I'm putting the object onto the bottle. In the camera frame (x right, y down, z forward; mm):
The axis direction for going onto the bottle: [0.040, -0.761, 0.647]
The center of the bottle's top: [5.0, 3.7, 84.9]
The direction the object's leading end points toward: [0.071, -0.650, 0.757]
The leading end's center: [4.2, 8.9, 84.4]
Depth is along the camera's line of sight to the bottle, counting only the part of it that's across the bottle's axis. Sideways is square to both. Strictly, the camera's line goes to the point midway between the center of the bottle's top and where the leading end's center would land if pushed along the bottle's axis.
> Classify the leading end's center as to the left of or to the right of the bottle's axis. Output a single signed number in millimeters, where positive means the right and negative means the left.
-1
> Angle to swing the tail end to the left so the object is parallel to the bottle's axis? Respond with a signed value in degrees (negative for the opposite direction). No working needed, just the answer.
-1
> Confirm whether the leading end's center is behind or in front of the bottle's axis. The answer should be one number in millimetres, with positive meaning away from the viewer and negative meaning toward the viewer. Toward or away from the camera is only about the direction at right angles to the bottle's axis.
+3
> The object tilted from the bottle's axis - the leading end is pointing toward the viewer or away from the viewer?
Away
